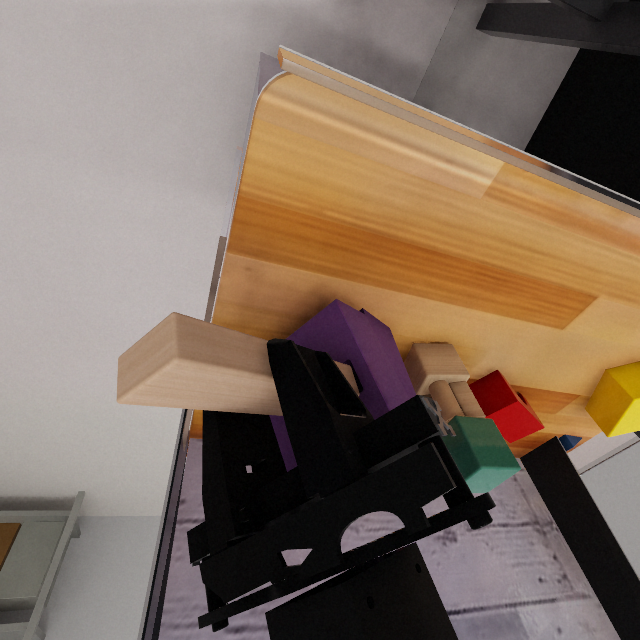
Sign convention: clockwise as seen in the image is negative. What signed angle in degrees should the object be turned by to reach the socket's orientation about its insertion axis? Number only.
7
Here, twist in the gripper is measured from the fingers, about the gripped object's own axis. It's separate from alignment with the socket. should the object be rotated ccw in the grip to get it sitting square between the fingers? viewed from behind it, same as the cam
yes
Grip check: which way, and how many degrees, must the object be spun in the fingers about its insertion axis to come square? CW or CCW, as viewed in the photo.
CCW 7°
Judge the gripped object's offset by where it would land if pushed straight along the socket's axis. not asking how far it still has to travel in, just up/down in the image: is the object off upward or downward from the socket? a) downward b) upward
a
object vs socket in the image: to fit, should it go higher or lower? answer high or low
high
